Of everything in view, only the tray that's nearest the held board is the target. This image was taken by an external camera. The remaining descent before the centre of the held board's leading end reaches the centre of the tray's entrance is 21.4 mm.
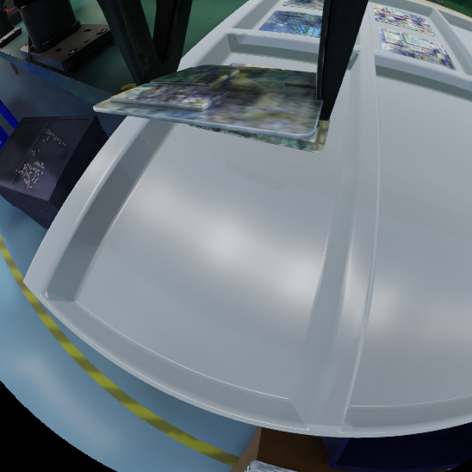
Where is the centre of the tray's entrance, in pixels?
x=240, y=134

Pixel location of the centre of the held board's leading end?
x=232, y=86

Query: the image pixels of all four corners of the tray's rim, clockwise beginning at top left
x=225, y=32, x=361, y=50, x=308, y=428, x=39, y=294

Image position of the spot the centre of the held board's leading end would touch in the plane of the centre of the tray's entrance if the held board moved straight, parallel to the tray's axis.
x=238, y=132

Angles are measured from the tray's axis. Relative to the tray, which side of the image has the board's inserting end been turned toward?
Left

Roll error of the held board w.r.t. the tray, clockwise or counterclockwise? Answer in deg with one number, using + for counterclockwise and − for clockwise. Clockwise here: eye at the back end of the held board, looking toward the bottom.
1

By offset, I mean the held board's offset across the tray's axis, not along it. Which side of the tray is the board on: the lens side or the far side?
the far side

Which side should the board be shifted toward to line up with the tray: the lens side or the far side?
the lens side

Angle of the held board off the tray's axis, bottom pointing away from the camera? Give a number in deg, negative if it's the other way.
-22
